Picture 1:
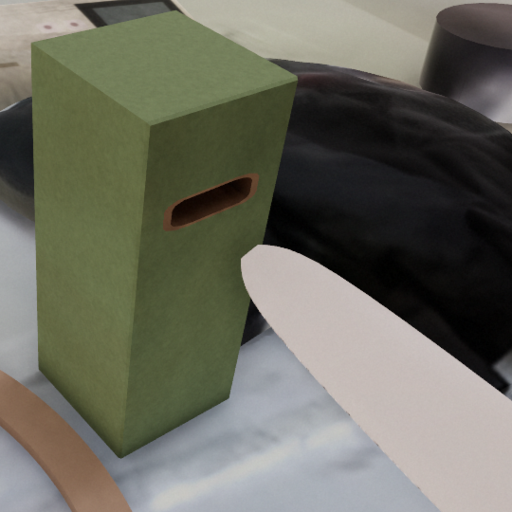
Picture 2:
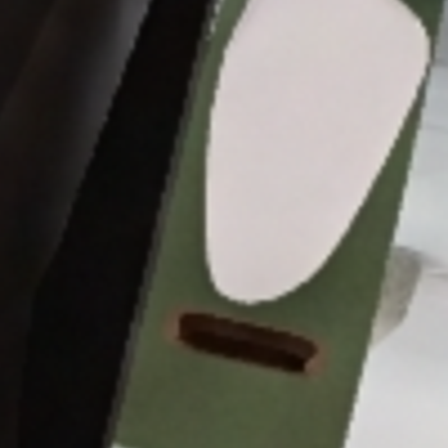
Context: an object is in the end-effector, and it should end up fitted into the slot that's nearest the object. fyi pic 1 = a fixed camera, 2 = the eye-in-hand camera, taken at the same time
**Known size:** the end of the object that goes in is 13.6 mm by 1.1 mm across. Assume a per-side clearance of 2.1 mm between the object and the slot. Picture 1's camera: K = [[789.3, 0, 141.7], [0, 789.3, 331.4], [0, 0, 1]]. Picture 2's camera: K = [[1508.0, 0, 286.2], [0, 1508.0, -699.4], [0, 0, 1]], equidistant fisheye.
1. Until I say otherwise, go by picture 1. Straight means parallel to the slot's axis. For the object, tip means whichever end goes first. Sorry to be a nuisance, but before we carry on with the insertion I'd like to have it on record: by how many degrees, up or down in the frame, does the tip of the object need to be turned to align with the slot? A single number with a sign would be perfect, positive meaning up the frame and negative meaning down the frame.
-4°
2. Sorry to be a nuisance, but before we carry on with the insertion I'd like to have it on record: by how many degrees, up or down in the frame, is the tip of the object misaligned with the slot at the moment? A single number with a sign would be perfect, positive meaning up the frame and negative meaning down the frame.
+4°
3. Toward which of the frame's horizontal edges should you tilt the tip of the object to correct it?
Toward the bottom edge
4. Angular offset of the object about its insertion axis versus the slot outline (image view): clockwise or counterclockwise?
counterclockwise
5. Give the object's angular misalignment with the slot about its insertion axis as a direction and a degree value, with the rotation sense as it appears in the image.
anticlockwise 25 deg
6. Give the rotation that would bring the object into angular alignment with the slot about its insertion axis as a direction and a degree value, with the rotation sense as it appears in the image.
clockwise 25 deg
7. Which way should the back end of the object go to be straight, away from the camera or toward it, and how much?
Toward the camera, 5 degrees.
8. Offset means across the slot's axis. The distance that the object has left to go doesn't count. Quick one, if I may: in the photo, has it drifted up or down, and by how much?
Down, 3.1 mm
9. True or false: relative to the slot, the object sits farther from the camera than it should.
True
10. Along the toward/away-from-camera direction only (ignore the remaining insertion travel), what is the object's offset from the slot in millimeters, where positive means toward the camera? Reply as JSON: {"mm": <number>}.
{"mm": -2.9}
